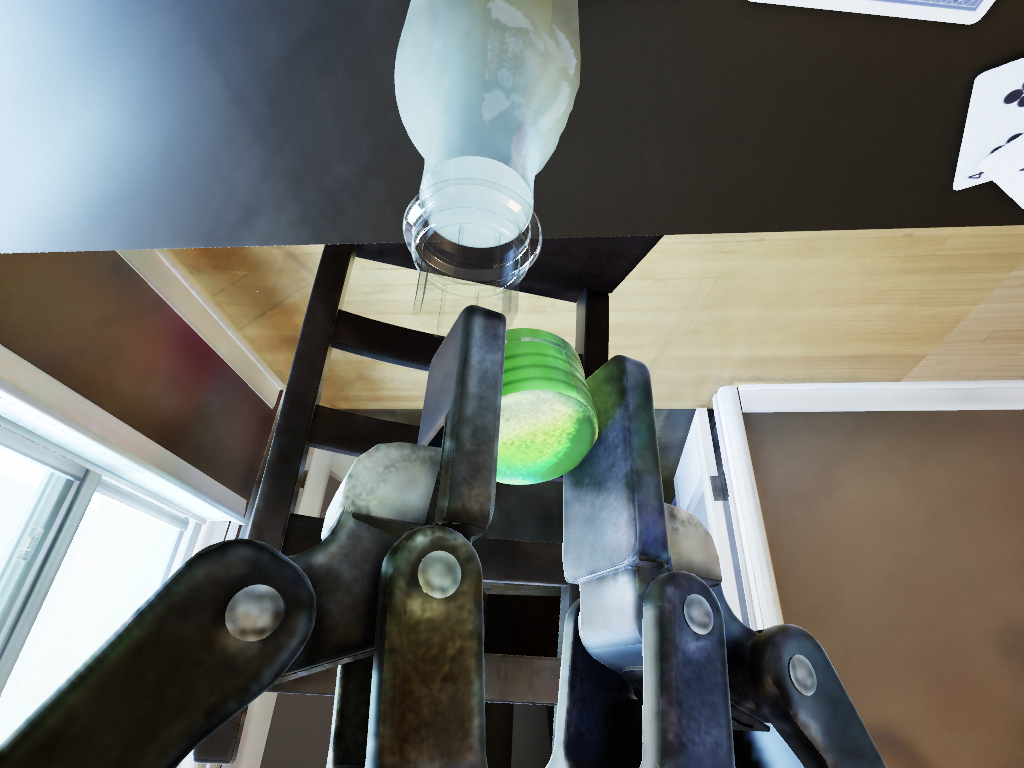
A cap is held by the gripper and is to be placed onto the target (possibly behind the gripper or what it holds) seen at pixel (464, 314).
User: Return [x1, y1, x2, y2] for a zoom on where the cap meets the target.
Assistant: [250, 210, 580, 540]
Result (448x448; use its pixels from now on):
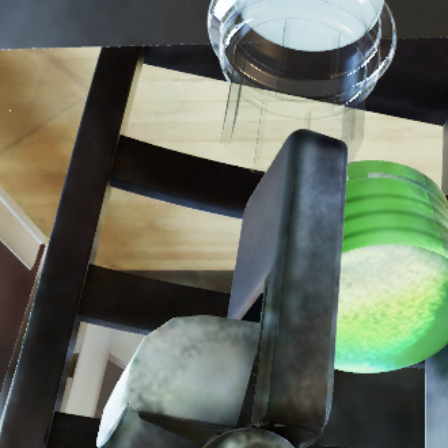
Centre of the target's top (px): (291, 141)
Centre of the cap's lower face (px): (364, 228)
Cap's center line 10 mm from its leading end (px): (372, 276)
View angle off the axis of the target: 52°
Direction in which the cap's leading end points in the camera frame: [-0.11, -0.67, 0.74]
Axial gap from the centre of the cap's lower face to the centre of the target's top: 7.8 mm
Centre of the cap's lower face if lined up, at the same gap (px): (286, 187)
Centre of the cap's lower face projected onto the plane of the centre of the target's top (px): (366, 185)
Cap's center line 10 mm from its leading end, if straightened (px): (361, 289)
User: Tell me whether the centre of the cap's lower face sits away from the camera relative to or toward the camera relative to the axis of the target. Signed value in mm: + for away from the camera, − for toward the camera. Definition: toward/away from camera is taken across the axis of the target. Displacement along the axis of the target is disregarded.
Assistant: 9.4
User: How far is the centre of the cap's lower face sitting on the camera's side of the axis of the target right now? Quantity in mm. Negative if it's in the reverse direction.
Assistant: -9.4
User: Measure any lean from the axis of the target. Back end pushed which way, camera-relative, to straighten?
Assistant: Away from the camera.
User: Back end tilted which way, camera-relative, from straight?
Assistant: Toward the camera.
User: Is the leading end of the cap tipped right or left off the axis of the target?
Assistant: Left
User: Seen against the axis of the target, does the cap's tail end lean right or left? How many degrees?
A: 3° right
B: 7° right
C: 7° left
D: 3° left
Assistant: B
